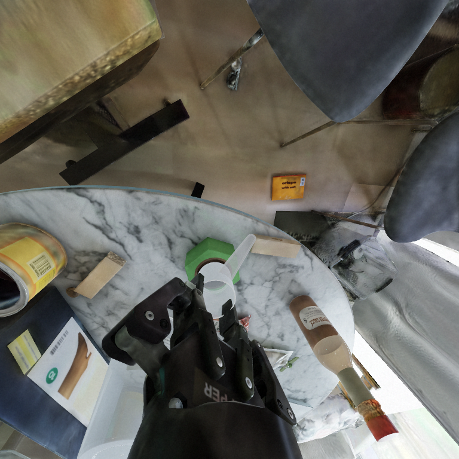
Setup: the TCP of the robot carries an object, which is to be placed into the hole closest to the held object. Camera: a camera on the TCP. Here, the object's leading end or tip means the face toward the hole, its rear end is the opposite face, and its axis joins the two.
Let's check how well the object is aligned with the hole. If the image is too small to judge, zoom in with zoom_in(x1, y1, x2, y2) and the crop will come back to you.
zoom_in(180, 230, 280, 330)
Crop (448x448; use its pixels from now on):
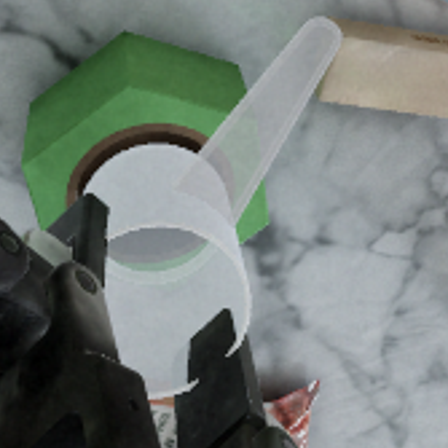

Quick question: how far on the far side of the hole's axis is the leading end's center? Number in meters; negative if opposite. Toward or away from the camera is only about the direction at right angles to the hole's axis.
-0.0003

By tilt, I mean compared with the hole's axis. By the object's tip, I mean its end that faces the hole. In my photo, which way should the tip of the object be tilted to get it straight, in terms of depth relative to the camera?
Toward the camera

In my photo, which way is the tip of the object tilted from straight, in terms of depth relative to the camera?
Away from the camera

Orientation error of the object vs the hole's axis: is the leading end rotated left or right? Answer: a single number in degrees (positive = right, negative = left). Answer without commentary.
2

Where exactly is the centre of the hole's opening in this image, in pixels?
[151, 196]

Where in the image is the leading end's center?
[154, 211]

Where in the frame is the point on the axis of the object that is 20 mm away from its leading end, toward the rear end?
[155, 248]

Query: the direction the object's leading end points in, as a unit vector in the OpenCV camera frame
[-0.09, -0.23, 0.97]

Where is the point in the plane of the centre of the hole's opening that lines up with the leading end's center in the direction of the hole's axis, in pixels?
[153, 195]

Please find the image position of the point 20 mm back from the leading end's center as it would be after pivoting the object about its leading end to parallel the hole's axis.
[159, 260]

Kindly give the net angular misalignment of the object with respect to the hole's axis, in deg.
12

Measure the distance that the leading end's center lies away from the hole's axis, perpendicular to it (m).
0.0006
